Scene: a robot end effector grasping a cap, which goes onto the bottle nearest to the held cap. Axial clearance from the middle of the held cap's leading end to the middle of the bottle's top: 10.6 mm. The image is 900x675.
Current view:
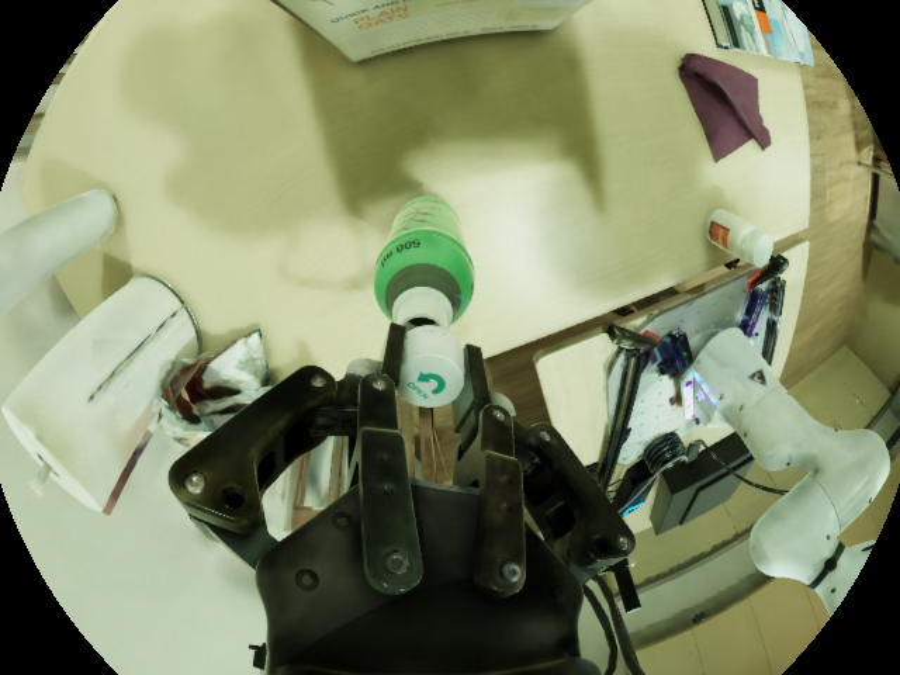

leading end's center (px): (429, 353)
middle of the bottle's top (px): (421, 336)
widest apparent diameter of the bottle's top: 52 px
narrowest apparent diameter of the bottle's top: 43 px
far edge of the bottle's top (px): (421, 357)
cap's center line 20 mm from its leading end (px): (429, 382)
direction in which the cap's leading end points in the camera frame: [-0.04, -0.57, 0.82]
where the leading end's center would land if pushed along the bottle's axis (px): (429, 340)

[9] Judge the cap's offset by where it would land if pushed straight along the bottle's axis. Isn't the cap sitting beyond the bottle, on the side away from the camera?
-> Yes

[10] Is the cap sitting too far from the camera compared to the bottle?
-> Yes
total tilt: 0 deg
